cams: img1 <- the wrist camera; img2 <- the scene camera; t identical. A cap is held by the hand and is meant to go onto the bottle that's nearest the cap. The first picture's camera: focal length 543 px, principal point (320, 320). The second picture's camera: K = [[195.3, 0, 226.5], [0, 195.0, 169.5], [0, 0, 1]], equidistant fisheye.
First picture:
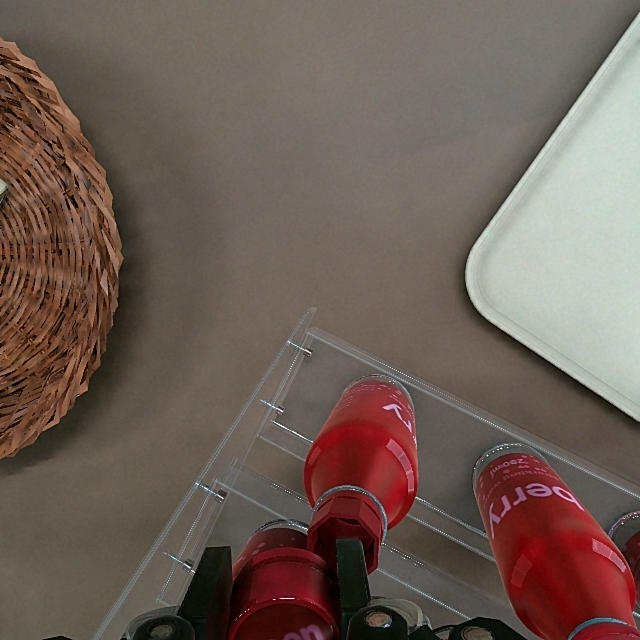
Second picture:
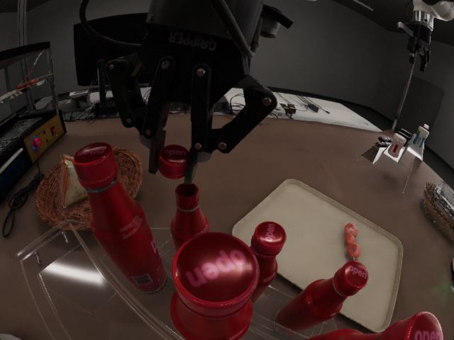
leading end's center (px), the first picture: (286, 596)
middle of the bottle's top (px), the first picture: (342, 548)
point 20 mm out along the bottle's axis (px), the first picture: (333, 583)
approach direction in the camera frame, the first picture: [0.16, -0.06, 0.99]
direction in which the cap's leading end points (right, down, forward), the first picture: [-0.03, -0.21, 0.98]
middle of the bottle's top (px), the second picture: (186, 189)
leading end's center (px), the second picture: (173, 167)
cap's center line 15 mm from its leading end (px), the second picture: (174, 155)
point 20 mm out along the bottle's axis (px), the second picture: (186, 174)
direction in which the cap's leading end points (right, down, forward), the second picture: [-0.25, 0.67, 0.70]
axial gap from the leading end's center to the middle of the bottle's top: 26 mm
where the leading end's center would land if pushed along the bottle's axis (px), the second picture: (175, 188)
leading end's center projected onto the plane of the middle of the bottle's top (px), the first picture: (305, 548)
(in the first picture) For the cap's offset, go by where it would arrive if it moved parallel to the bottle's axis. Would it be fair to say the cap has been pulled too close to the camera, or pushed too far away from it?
pushed
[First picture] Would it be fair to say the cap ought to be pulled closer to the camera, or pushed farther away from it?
pulled
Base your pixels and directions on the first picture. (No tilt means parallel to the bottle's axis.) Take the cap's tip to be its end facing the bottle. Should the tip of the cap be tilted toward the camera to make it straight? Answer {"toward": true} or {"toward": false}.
{"toward": false}
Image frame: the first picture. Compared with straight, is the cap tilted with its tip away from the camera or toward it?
It's tilted with its tip toward the camera.
